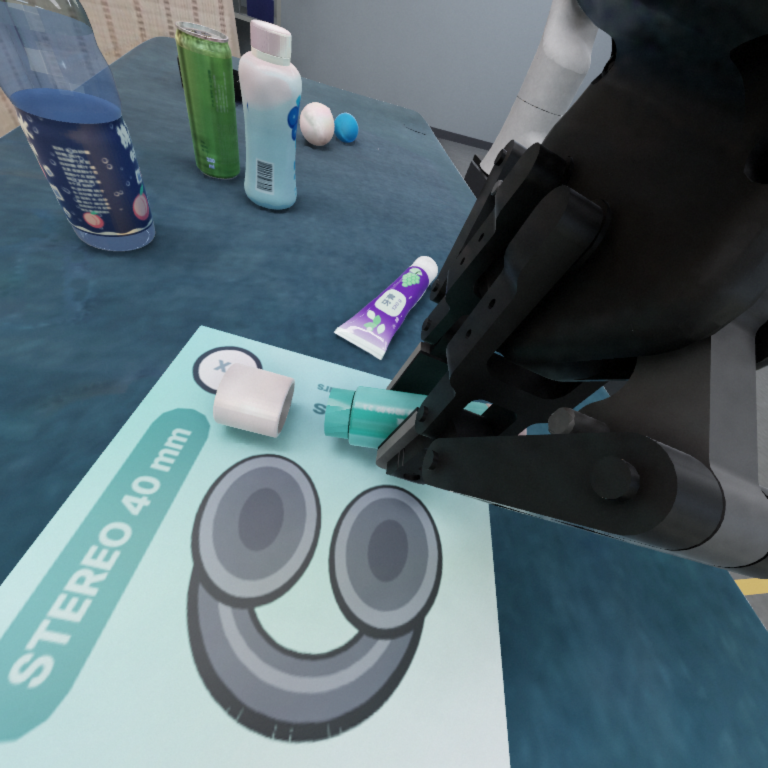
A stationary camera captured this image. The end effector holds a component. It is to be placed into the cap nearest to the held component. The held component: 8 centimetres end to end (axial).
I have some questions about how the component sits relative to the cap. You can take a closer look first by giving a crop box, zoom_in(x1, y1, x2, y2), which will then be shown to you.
zoom_in(220, 310, 410, 500)
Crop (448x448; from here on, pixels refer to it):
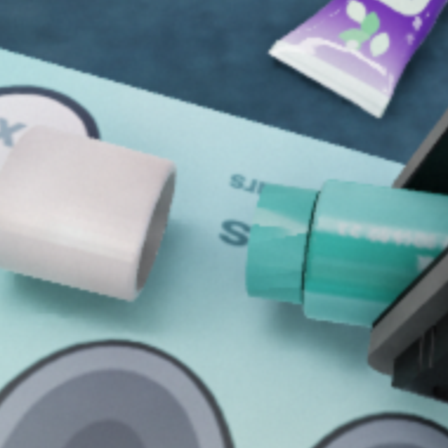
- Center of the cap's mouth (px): x=156, y=231
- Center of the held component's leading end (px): x=259, y=239
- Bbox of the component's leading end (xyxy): [245, 183, 271, 296]
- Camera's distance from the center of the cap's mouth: 14.5 cm
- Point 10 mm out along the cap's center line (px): x=211, y=245
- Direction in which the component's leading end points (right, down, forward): [-0.99, -0.14, 0.02]
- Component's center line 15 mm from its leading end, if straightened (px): x=338, y=260
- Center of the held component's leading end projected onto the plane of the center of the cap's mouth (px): x=161, y=213
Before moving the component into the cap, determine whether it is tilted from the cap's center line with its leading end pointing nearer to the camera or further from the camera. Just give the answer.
Further
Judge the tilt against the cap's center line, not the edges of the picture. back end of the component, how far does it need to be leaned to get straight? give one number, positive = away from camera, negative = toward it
+10°
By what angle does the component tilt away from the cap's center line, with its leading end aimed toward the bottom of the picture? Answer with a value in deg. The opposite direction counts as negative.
7
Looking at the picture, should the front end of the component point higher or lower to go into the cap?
higher
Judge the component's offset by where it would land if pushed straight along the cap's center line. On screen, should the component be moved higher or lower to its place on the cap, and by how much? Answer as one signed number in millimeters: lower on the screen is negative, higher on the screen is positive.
-3.3 mm
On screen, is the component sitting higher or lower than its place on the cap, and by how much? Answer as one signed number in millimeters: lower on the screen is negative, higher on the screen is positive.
+3.3 mm
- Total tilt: 12°
